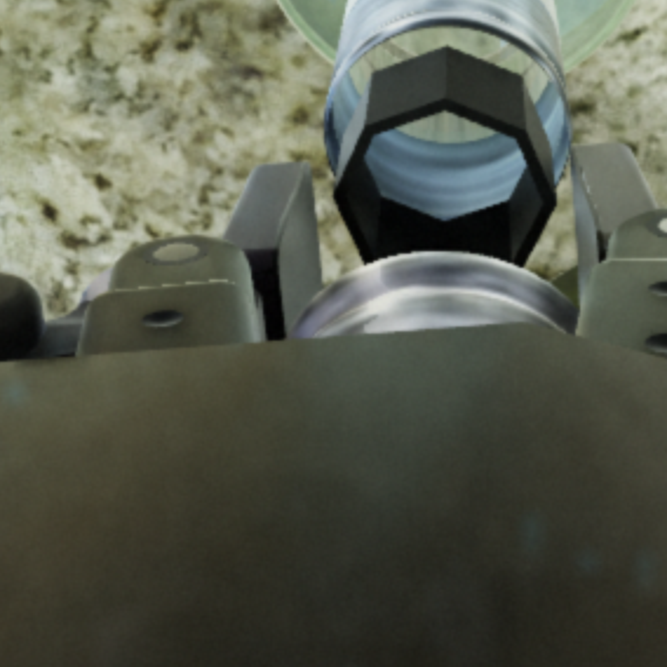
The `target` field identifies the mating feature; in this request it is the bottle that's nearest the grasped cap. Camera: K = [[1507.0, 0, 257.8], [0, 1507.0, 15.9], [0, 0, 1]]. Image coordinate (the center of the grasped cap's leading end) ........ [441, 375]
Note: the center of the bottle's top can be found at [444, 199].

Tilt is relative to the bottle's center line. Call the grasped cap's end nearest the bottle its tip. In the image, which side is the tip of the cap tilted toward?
Left

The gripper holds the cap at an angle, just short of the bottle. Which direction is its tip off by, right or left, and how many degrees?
Left, 2 degrees

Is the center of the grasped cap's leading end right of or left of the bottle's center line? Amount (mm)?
Right, 0.3 mm

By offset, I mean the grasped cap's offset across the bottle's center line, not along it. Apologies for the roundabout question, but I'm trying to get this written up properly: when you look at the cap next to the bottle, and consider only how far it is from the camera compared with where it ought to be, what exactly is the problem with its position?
It's too far from the camera

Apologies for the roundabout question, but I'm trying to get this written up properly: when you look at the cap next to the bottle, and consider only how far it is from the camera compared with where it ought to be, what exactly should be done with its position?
Move it closer to the camera

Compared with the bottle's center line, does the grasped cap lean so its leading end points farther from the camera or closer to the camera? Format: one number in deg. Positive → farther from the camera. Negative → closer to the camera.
-8

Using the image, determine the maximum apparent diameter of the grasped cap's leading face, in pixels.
327 px

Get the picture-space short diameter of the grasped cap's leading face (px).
246 px

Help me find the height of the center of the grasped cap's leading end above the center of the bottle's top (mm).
30.5 mm

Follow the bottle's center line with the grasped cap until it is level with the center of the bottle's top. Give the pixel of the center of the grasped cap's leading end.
[446, 215]
